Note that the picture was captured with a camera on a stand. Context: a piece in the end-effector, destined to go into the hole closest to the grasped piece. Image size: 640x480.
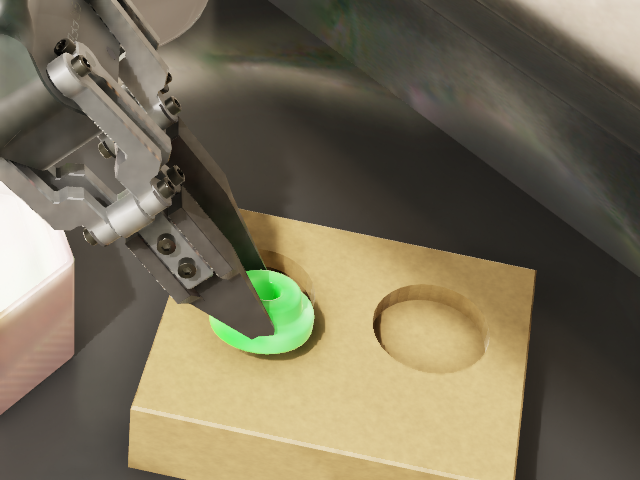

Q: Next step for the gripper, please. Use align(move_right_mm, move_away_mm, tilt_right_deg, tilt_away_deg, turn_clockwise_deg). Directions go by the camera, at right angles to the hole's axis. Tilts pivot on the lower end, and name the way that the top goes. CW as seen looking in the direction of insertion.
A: align(-2.5, 18.5, -1, -12, 0)
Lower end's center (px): (260, 323)
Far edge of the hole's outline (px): (262, 249)
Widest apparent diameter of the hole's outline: 118 px
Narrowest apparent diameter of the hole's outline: 86 px
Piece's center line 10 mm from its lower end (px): (264, 297)
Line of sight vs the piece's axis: 54 degrees
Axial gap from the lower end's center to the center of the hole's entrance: 0.0054 m
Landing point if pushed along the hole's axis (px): (259, 334)
